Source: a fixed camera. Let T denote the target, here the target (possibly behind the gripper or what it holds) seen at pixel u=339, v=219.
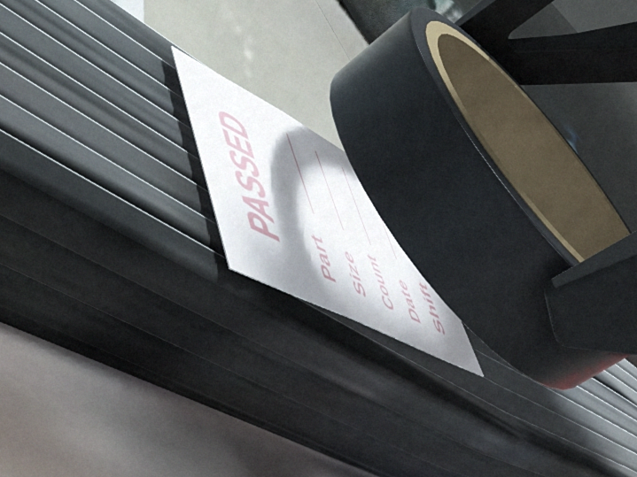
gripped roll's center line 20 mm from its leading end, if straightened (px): (537, 171)
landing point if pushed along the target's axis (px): (389, 263)
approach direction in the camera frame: [-0.71, 0.52, 0.47]
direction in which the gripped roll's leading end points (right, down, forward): [-0.69, 0.57, 0.45]
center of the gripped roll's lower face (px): (458, 220)

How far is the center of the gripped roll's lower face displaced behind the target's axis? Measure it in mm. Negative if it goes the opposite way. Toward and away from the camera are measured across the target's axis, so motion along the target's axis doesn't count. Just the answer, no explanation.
10.6

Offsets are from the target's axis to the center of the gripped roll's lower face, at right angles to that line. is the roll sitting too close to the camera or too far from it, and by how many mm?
too far from the camera, 10.6 mm

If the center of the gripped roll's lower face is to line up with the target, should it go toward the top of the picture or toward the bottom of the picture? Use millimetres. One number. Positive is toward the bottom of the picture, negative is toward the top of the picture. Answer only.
-14.2

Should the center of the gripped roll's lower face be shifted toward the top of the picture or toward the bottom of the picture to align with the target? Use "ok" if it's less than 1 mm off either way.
up

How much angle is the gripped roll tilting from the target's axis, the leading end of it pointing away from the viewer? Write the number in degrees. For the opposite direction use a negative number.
-1

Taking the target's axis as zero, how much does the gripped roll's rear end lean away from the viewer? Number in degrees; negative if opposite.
1
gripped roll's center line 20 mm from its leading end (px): (534, 166)
